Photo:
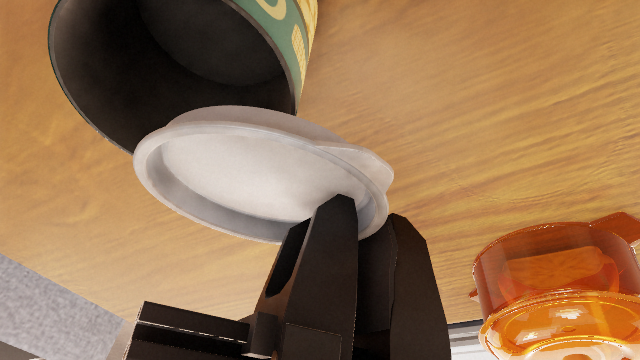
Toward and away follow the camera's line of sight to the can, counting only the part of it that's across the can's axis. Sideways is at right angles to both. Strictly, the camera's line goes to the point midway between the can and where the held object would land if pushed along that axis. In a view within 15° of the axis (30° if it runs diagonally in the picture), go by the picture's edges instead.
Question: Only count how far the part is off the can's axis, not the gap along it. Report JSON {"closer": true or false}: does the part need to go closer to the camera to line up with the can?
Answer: {"closer": true}

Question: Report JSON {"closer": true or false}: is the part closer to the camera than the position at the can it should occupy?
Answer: {"closer": false}

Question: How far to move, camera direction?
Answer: 5.2 mm toward the camera.

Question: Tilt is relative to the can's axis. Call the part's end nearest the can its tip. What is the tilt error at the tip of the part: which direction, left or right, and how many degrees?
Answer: Left, 2.9°

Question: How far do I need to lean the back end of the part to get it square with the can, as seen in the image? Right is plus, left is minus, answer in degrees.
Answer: -2.9°

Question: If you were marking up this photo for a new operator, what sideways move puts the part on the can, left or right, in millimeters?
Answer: Left, 30.1 mm

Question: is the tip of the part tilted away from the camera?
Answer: no
